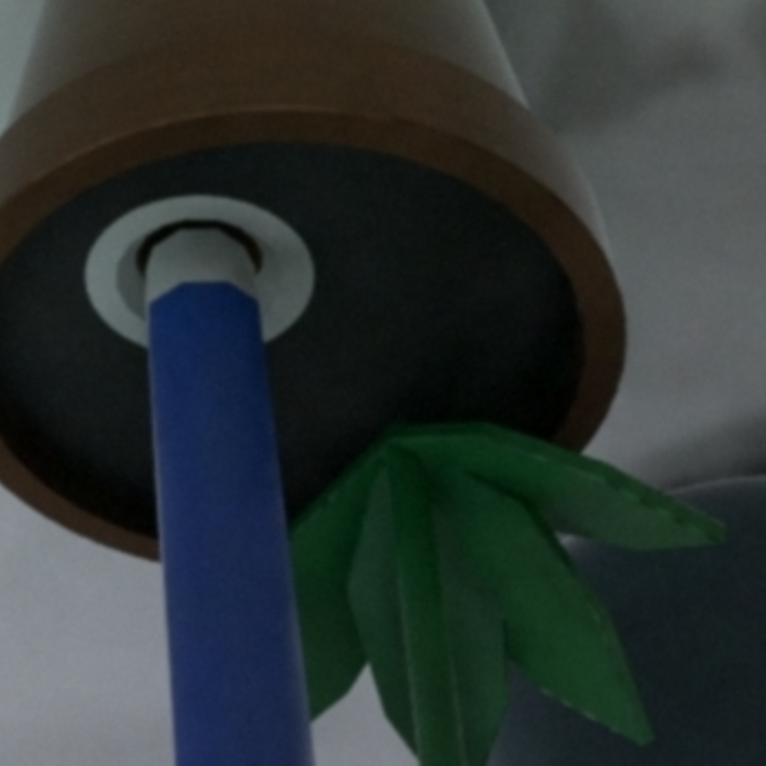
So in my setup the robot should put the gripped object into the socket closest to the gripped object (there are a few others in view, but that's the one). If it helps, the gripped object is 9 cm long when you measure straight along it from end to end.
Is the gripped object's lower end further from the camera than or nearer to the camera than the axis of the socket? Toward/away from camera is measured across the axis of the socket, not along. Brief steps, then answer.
Leading end at (197, 257), socket at (199, 279)
Gap along the axis ≈ 1.4 mm
Pushed straight in, it lands at (197, 246)
Its miss has a component of 32.2 px nearer to the camera
Scale that way ≈ 7.4 px/mm
Offset = 32.2 / 7.4 = 4.4 mm
So: Nearer
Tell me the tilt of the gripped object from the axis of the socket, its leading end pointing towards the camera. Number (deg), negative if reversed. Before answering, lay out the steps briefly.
If it were straight, the gripped object would be seen about 46° from end-on
It's seen about 50° from end-on
Its tail end leans 50 - 46 = 4° further from the camera, so its leading end points nearer to the camera
So: 4
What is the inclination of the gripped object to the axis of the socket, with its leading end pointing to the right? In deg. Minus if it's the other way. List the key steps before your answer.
Leading end at (197, 257)
30 mm back along its center line: (223, 543)
If it were straight, that would be at (198, 529)
The difference has a component of 24.7 px to the right
At about 12.37 px/mm, that's 24.7 / 12.37 = 2.0 mm
Its tail end leans asin(2.0 / 30) = 4° that way, so its leading end points to the left
So: -4
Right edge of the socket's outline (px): (277, 279)
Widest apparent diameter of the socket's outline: 156 px
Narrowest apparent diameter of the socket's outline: 109 px
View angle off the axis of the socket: 47°
